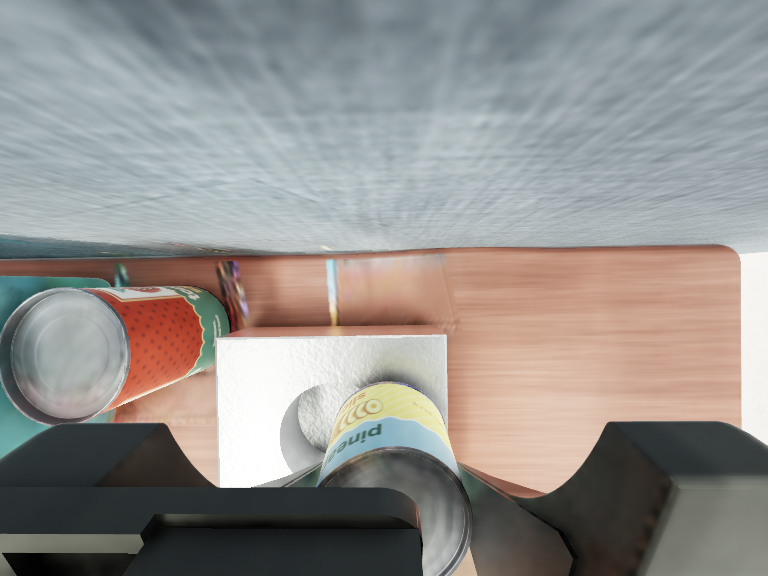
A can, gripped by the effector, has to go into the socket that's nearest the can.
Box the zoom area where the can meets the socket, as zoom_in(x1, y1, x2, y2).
zoom_in(210, 180, 540, 510)
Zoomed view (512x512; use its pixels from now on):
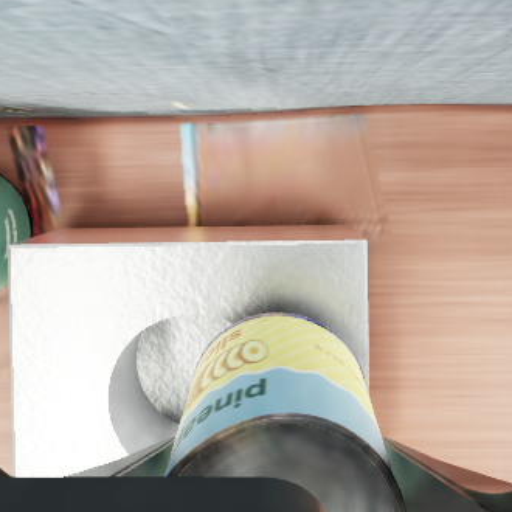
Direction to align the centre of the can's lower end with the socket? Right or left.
Left
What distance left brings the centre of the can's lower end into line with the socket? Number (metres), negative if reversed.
0.0314
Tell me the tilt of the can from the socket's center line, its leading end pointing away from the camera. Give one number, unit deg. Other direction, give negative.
-6.9
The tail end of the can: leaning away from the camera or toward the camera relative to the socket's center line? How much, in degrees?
Away, 6.9 deg
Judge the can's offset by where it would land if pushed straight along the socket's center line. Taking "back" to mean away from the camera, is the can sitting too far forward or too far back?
too far forward
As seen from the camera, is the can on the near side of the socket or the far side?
near
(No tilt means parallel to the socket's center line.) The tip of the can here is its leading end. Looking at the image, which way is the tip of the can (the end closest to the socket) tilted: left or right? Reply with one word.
left
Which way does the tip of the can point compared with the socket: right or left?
Left
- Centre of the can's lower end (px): [278, 394]
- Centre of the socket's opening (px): [192, 399]
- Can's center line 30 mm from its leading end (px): [277, 458]
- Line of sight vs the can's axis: 35.0 deg
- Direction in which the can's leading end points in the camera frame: [0.02, -0.14, 0.99]
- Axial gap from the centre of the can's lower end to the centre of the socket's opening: 0.0051 m
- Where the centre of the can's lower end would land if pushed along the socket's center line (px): [278, 387]
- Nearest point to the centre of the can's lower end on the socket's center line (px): [189, 406]
